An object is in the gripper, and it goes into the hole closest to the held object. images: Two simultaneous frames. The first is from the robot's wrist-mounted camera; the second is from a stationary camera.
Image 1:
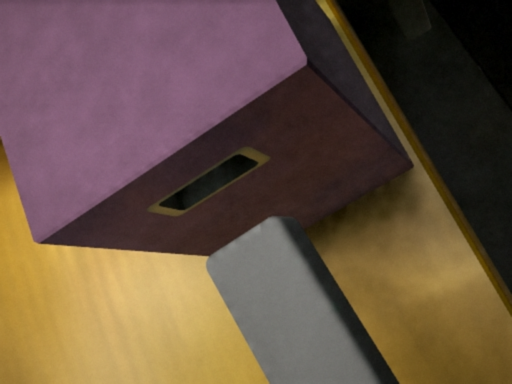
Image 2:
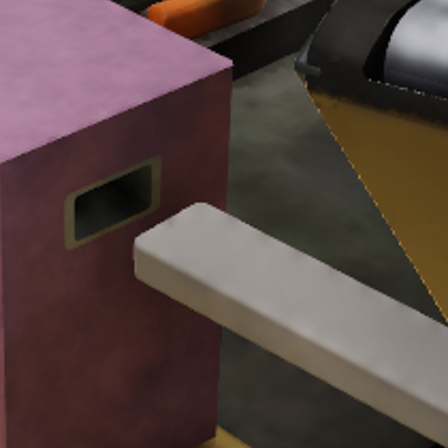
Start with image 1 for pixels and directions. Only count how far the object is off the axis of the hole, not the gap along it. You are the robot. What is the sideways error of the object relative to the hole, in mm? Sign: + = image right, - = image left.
+2.0 mm

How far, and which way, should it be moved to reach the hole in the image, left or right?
2.0 mm left

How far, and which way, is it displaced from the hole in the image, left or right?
2.0 mm right

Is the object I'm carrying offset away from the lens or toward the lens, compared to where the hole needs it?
It's offset away from the lens.

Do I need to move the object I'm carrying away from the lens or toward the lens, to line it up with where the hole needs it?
I need to move it toward the lens.

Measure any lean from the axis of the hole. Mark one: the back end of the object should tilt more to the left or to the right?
left
